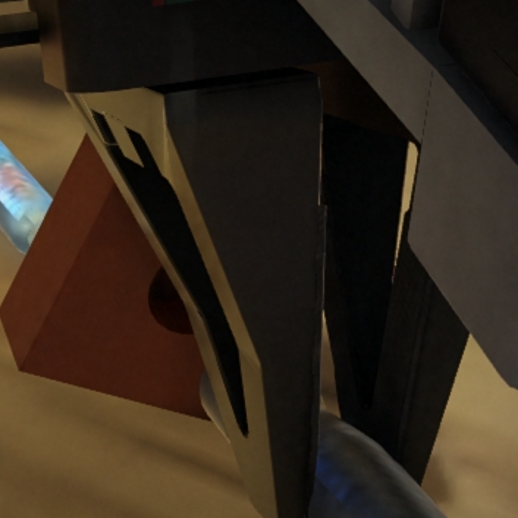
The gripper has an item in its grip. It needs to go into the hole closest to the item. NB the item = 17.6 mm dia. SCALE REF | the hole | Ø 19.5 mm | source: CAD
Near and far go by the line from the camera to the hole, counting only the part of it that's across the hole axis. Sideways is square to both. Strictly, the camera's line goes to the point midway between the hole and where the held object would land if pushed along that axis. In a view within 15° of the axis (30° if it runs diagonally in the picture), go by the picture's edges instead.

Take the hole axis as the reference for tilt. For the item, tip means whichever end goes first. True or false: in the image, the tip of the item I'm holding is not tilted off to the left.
False
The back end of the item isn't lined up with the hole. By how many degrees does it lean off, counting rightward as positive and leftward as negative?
+8°
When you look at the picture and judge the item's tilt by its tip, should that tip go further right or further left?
The tip should go further right.
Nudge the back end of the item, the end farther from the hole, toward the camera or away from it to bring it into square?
Away from it
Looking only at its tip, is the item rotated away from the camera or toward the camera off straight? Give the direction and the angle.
Away from the camera, 9°
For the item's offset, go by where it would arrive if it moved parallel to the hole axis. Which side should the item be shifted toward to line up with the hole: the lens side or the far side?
the lens side
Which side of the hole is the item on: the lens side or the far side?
the far side
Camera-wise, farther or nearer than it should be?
Farther
